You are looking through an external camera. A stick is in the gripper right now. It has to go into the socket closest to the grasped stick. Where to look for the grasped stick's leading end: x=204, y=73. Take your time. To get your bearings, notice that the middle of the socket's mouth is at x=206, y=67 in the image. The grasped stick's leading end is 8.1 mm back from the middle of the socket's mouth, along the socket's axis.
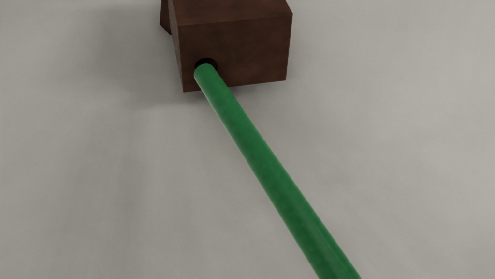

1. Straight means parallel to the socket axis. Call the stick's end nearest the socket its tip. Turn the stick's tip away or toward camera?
toward
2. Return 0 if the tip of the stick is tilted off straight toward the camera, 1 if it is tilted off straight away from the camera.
1
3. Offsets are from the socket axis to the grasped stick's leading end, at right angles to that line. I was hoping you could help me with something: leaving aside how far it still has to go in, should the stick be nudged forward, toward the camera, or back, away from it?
back
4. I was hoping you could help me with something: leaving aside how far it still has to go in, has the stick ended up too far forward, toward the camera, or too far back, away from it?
forward
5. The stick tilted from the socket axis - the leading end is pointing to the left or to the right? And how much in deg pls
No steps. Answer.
10.9° left
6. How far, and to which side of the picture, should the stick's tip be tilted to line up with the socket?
10.9° to the right
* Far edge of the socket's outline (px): x=208, y=76
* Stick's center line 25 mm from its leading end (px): x=230, y=112
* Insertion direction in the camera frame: [-0.22, -0.69, 0.69]
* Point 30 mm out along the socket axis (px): x=220, y=121
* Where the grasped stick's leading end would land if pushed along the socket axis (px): x=200, y=60
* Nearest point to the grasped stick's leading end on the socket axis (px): x=209, y=80
